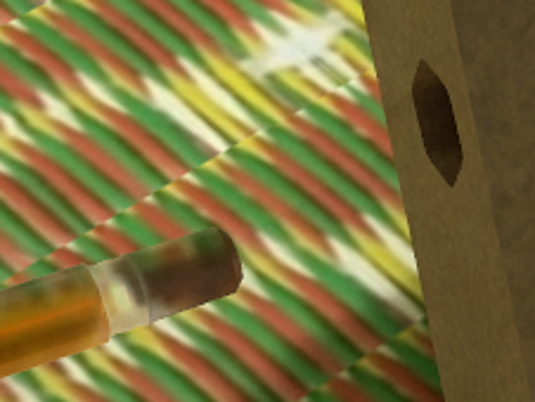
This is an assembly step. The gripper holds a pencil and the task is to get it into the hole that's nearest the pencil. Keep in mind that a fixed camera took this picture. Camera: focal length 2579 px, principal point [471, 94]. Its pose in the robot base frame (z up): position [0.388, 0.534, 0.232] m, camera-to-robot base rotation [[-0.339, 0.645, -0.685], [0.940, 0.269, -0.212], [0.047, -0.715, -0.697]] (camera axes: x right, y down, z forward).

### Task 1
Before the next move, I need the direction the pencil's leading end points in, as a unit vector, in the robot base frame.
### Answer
[-0.72, 0.70, 0.02]
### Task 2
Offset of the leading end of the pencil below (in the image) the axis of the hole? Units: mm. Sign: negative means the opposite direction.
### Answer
8
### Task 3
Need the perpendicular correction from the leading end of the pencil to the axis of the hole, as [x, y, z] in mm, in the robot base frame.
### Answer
[-4.0, -3.6, 5.3]
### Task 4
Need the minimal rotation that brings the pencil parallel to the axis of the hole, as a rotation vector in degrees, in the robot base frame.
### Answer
[-1, -1, -3]
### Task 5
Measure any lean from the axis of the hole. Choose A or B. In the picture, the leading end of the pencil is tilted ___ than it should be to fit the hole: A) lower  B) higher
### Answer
B
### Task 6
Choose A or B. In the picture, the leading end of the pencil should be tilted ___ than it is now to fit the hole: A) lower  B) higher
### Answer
A
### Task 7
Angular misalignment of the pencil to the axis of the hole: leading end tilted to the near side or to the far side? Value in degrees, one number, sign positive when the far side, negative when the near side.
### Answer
1.2
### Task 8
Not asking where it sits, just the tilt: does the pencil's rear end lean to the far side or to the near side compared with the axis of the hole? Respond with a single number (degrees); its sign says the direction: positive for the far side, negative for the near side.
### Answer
-1.2
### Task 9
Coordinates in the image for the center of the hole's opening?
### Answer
[436, 123]
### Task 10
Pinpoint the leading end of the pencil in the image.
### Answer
[233, 256]
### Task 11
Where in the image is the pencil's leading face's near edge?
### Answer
[241, 255]
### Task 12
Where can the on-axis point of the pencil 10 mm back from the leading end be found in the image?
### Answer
[135, 289]
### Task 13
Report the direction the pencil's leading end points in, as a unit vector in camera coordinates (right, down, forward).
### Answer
[0.90, -0.29, 0.33]
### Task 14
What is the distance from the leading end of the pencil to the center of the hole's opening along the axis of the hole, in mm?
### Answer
23
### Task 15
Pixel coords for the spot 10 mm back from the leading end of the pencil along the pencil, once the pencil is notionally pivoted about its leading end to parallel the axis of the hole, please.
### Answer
[133, 283]
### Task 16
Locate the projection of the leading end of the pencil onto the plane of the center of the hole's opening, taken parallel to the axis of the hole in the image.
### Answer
[455, 196]
